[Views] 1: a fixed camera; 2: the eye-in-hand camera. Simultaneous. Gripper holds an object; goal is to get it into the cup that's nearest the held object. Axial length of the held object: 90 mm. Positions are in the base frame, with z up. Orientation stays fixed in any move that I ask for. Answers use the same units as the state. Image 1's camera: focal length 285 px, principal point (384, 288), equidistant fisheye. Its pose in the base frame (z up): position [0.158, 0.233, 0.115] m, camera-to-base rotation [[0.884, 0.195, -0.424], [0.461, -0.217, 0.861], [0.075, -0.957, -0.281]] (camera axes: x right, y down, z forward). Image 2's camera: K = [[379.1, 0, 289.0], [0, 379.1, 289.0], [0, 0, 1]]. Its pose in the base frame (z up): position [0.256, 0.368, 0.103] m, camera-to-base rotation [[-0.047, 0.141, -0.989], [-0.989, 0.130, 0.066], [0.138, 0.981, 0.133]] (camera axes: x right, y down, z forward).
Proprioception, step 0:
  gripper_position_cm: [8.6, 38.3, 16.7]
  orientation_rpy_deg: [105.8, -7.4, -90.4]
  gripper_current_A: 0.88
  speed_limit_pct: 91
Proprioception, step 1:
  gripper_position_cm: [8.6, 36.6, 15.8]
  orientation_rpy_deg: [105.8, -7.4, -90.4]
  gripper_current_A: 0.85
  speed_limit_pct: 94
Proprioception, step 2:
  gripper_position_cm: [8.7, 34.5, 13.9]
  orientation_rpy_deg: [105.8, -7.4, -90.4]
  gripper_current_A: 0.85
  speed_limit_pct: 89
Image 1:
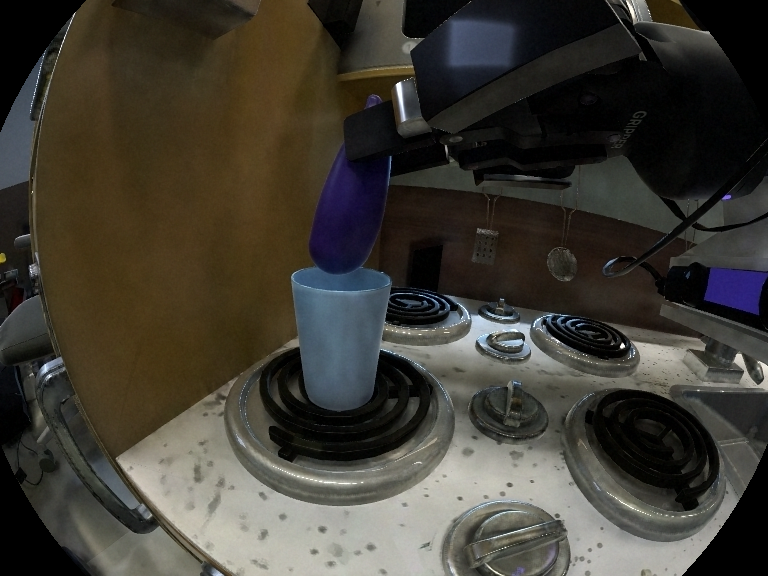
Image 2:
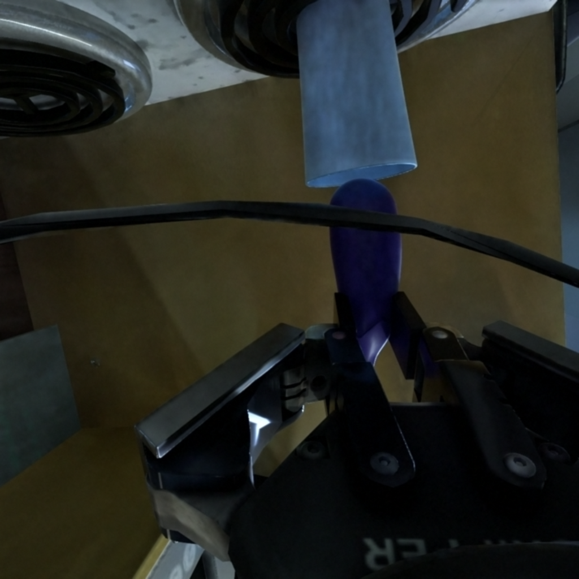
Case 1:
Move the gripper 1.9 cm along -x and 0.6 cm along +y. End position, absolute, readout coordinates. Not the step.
[6.8, 35.1, 13.9]
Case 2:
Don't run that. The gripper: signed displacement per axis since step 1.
[0.1, -2.1, -1.9]
